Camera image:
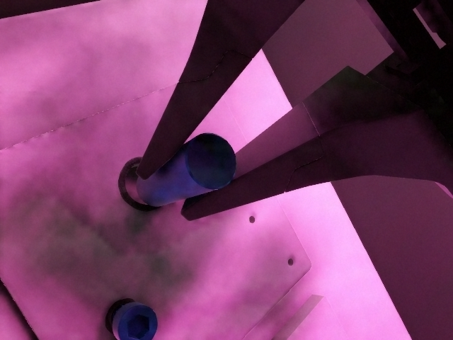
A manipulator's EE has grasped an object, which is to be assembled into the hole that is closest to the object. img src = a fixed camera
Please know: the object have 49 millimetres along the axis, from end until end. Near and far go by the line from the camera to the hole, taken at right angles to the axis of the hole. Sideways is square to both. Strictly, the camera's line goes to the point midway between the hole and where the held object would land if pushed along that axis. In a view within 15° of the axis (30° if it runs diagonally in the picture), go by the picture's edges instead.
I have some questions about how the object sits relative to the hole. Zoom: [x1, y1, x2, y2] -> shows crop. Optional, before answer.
[90, 130, 240, 280]
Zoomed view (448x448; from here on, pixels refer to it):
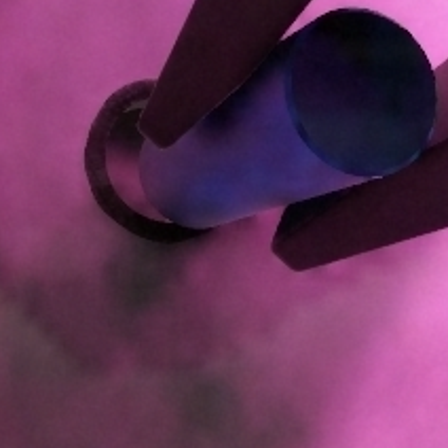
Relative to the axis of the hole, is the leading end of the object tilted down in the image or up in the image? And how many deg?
0°
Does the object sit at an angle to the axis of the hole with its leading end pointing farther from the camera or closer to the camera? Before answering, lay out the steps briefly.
Leading end at (197, 168)
30 mm back along its center line: (284, 128)
If it were straight, that would be at (290, 124)
The difference has a component of 7.2 px closer to the camera
At about 8.25 px/mm, that's 7.2 / 8.25 = 0.9 mm
Its tail end leans asin(0.9 / 30) = 2° that way, so its leading end points farther from the camera
So: Farther
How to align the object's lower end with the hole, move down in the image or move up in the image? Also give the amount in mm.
Up, 2.9 mm
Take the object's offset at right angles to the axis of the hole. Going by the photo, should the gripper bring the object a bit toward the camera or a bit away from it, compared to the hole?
A bit toward the camera, 2.0 mm.
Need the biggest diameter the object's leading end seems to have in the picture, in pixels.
120 px
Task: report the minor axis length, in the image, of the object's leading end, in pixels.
114 px
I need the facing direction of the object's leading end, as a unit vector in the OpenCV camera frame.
[-0.49, 0.19, 0.85]
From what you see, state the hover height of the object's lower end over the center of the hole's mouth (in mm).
1.9 mm
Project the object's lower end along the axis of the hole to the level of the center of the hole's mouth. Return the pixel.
(192, 170)
